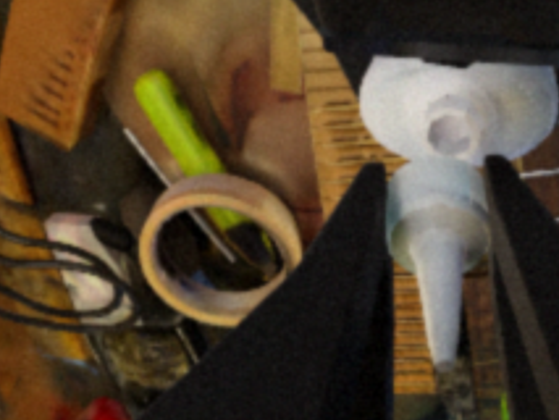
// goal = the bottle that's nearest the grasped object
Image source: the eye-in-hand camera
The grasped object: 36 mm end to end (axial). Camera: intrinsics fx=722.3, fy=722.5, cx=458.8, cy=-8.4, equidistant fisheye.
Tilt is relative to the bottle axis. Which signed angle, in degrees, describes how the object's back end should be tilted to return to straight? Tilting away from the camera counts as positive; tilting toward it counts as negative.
-8°
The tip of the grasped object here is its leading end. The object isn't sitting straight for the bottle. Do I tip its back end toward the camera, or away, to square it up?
Toward
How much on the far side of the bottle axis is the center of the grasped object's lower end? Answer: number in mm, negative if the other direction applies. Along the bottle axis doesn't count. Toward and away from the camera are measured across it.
-2.2
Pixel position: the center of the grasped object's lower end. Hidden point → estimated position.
[436, 197]
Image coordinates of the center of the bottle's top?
[450, 135]
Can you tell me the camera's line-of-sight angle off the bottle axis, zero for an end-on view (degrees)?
24
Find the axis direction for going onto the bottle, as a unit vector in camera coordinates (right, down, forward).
[0.05, -0.21, 0.98]
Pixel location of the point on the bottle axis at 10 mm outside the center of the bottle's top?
[447, 156]
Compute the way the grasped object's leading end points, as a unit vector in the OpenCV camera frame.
[-0.05, -0.35, 0.94]
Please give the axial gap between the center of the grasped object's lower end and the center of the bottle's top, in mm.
30.4
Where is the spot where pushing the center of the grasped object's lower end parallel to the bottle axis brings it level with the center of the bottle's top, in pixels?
[448, 125]
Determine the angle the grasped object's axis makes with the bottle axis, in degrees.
10
